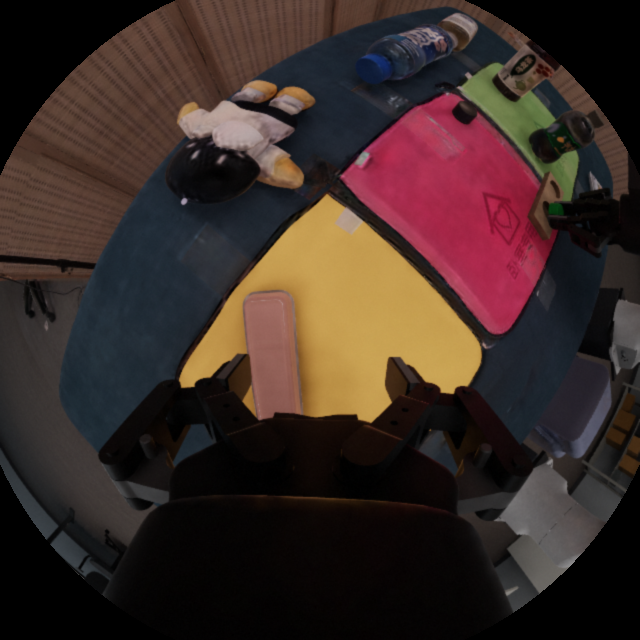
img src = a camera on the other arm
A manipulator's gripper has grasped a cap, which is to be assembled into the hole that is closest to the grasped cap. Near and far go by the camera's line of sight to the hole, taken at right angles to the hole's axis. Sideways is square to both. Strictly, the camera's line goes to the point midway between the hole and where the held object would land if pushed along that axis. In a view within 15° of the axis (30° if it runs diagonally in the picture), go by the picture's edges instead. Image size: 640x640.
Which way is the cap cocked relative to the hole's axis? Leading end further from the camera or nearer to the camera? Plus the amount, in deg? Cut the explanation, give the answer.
nearer, 5°
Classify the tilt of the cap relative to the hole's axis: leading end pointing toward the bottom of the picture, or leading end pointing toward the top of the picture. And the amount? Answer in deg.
up, 18°
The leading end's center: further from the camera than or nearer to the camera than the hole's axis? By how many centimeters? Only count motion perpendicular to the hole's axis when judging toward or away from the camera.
Can't tell exactly from this view: probably between 0.4 cm nearer and 1.2 cm further. I'd look again from closer, or from another side.
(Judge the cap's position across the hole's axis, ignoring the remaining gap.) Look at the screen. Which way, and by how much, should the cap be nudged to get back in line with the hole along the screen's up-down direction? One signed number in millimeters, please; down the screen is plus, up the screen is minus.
-4 mm
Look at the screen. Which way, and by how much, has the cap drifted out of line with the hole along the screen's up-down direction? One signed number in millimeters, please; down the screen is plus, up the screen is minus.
+4 mm
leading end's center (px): x=551, y=212
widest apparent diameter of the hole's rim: 21 px
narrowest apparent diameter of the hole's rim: 9 px
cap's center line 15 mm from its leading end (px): x=559, y=213
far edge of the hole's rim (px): x=552, y=209
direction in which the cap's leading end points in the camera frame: [-0.23, -0.35, 0.91]
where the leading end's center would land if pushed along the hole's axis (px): x=549, y=212
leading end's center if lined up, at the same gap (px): x=550, y=210
